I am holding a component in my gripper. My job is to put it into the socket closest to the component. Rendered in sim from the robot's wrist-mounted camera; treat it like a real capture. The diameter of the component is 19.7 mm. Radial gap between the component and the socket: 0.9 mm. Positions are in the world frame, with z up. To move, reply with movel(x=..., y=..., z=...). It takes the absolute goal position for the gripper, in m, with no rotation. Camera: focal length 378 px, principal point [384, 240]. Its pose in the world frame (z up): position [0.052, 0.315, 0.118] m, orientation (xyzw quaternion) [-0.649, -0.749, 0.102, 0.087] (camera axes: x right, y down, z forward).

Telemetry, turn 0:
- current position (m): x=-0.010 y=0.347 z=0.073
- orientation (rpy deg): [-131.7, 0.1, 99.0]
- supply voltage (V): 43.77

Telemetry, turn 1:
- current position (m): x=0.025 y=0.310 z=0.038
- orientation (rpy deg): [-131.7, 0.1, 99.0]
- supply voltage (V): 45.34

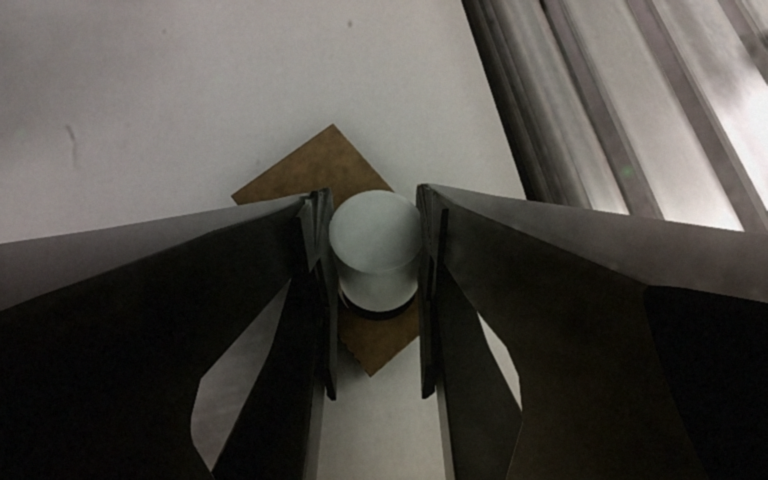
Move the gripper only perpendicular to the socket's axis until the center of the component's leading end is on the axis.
movel(x=0.025, y=0.310, z=0.038)
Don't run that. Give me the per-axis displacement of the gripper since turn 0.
x=0.035 y=-0.037 z=-0.035
